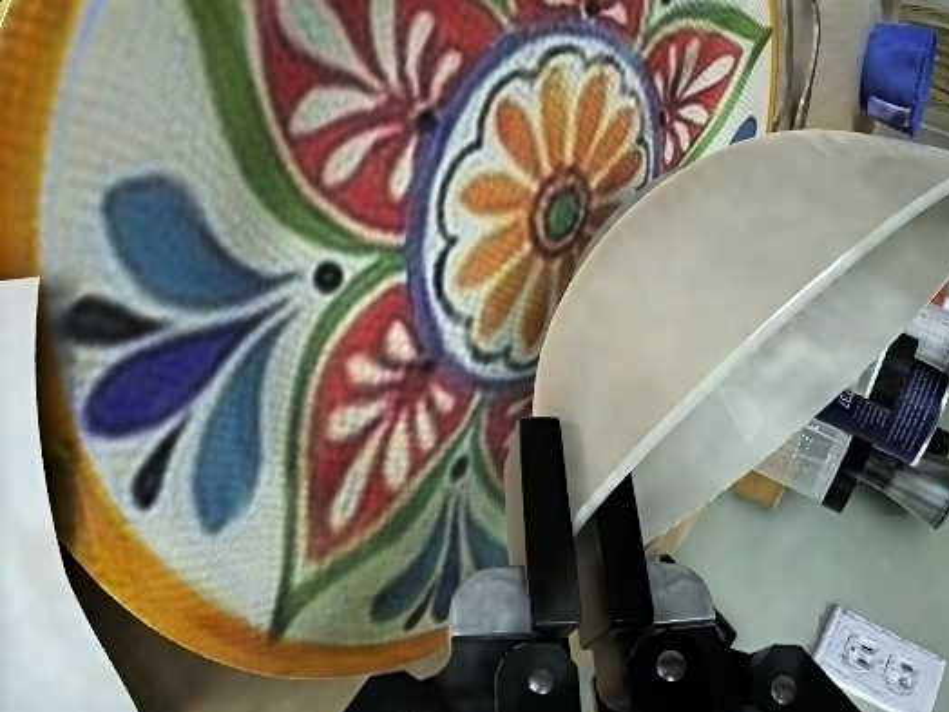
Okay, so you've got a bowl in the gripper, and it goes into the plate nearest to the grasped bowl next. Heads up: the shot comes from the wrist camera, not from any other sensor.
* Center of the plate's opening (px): [592, 229]
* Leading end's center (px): [660, 249]
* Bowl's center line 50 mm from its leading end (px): [787, 388]
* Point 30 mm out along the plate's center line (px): [696, 263]
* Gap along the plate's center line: 13.6 mm
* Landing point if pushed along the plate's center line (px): [617, 236]
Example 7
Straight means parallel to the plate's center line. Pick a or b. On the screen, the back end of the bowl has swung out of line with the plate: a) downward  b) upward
a
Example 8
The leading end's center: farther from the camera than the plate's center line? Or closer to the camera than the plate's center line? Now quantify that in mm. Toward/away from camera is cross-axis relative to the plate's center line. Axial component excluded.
Farther, 13.9 mm
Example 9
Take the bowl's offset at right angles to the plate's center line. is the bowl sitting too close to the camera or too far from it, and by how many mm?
too far from the camera, 13.9 mm
